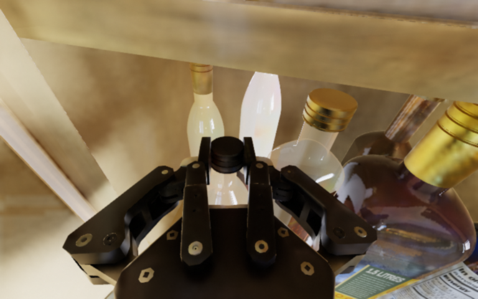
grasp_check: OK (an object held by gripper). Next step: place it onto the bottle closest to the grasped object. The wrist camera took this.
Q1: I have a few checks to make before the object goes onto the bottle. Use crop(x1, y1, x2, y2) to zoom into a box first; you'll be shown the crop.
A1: crop(180, 130, 280, 230)
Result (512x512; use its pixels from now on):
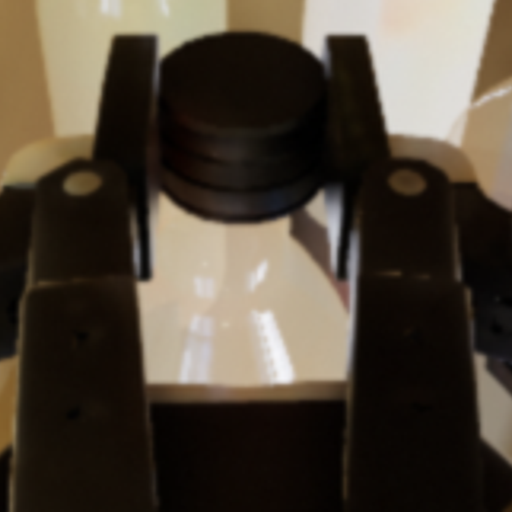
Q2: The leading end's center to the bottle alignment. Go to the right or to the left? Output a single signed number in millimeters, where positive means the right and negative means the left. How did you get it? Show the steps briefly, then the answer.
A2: Leading end at [241, 166], bottle at [220, 188]
Gap along the axis ≈ 3.6 mm
Pushed straight on, it lands at [241, 181]
Its miss has a component of 20.0 px to the right
Scale that way ≈ 5.74 px/mm
Offset = 20.0 / 5.74 = 3.5 mm
=> -3.5
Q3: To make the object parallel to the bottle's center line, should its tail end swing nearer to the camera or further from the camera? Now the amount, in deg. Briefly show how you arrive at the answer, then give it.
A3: If it were straight, the object would be seen about 44° from end-on
It's seen about 50° from end-on
Its tail end leans 50 - 44 = 6° further from the camera, so its leading end points nearer to the camera
=> Nearer, 6 deg
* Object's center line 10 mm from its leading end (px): [241, 120]
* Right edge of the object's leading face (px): [326, 166]
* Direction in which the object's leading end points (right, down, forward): [-0.04, 0.81, 0.58]
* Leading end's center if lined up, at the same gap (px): [220, 174]
